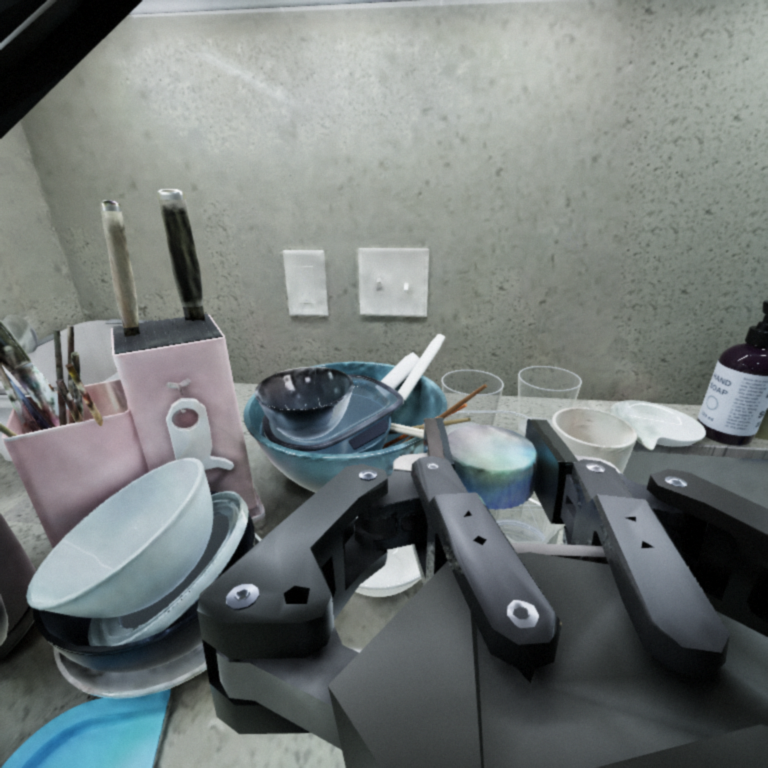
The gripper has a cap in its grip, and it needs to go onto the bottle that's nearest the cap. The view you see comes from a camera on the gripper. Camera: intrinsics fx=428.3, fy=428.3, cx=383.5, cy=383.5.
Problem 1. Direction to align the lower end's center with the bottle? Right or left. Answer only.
right
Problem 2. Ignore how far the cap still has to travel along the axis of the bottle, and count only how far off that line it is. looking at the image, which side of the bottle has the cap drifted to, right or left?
left
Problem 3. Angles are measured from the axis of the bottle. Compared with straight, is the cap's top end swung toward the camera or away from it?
The top end is swung away from the camera.
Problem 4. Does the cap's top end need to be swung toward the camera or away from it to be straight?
The top end needs to be swung toward the camera.
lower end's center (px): (486, 480)
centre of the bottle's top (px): (520, 517)
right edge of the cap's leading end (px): (534, 490)
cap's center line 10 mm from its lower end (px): (488, 457)
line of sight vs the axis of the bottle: 49.0°
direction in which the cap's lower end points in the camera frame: [0.00, 0.92, 0.38]
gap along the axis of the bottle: 17 mm
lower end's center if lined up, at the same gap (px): (526, 482)
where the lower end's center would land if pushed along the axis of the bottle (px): (482, 515)
